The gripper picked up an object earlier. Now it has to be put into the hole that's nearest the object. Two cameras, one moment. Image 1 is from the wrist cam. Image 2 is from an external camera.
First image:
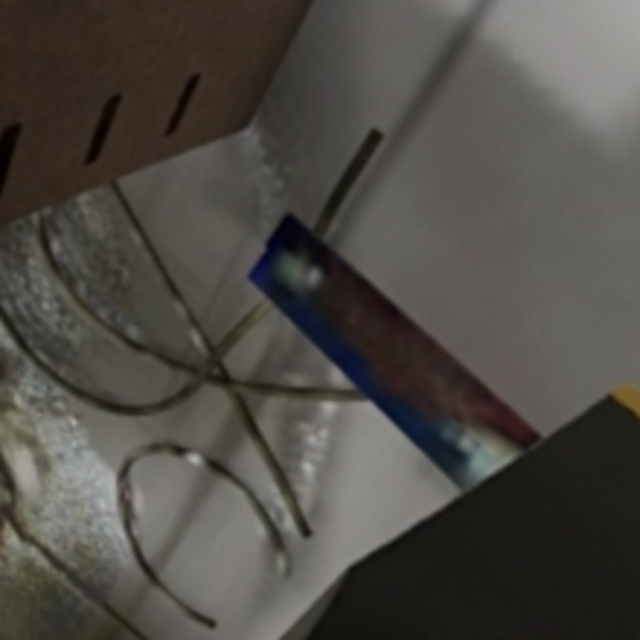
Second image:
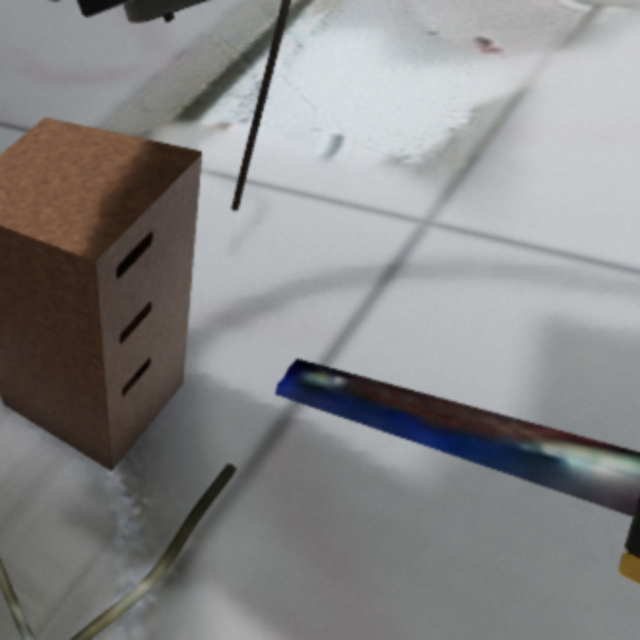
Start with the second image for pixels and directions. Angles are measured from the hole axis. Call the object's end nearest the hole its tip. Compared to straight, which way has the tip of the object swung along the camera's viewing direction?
Away from the camera
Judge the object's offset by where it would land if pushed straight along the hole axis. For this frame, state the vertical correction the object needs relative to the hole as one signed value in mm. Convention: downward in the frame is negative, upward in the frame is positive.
-2 mm
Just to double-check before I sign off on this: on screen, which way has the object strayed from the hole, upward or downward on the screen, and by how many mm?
Upward, 2 mm
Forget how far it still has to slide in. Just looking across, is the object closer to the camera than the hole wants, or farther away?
farther away
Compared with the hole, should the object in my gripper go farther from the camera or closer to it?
It should go closer to the camera.
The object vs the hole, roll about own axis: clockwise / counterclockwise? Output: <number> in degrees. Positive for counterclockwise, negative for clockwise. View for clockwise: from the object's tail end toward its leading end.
-14.6
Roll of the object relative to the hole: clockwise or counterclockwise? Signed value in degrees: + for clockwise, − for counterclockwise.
14.6
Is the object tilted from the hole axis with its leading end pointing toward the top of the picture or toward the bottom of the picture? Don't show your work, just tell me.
down
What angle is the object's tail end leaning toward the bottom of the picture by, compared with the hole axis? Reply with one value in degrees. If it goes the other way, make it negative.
-6.3
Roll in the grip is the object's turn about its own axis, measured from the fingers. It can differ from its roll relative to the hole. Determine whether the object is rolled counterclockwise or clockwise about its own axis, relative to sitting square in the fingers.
clockwise
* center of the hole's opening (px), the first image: (102, 130)
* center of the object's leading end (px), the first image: (268, 244)
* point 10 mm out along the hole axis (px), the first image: (148, 166)
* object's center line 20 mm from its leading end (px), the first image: (371, 341)
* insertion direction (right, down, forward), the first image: [-0.78, -0.62, 0.12]
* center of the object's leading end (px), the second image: (284, 375)
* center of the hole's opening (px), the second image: (135, 322)
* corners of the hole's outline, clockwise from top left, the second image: (151, 299), (151, 310), (119, 346), (119, 335)
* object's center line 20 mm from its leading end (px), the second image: (405, 412)
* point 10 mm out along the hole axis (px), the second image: (175, 339)
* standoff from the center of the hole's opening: 32 mm
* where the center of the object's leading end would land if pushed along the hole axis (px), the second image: (141, 315)
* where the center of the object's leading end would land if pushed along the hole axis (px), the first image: (106, 118)
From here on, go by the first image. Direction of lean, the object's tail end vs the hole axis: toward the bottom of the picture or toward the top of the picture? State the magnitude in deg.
4.8° down
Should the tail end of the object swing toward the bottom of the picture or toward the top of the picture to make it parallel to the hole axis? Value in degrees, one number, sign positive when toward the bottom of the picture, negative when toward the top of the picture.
-4.8
